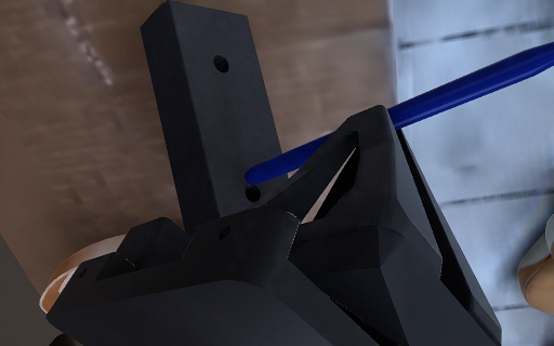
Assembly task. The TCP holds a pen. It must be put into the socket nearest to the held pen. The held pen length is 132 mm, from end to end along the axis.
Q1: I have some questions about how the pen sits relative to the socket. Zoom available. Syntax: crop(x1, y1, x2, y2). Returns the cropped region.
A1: crop(190, 100, 320, 230)
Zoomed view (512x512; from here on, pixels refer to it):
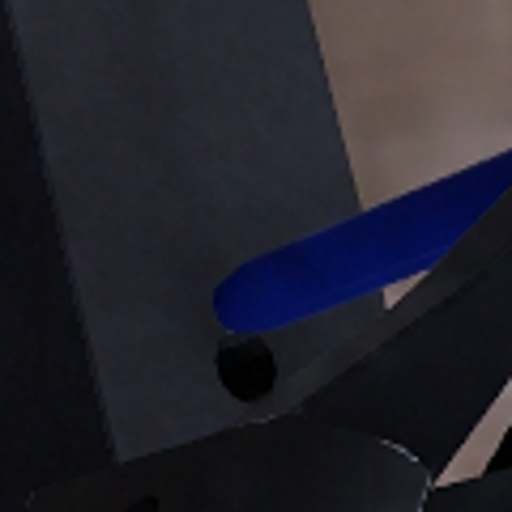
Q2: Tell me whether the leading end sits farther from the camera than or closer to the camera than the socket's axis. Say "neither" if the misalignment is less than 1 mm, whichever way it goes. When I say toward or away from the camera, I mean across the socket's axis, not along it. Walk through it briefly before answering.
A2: Leading end at (232,306), socket at (246,365)
Gap along the axis ≈ 8.3 mm
Pushed straight in, it lands at (185,326)
Its miss has a component of 42.1 px closer to the camera
Scale that way ≈ 6.7 px/mm
Offset = 42.1 / 6.7 = 6.3 mm
=> Closer
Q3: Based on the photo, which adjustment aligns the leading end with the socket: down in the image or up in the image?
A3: Down
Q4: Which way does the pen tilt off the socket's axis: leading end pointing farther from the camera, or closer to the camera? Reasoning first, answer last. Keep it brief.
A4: Leading end at (232,306)
30 mm back along its center line: (450,218)
If it were straight, that would be at (429,227)
The difference has a component of 24.7 px farther from the camera
At about 6.71 px/mm, that's 24.7 / 6.71 = 3.7 mm
Its rear end leans asin(3.7 / 30) = 7° that way, so its leading end points closer to the camera
=> Closer
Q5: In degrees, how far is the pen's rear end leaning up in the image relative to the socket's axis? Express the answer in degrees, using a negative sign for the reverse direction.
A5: 0
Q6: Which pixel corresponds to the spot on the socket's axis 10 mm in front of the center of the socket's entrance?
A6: (304,344)
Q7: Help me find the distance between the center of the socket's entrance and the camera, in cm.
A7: 21.5 cm
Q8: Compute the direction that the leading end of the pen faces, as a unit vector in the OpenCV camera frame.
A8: [-0.74, 0.30, 0.60]
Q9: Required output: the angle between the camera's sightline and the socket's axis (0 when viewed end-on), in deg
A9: 42
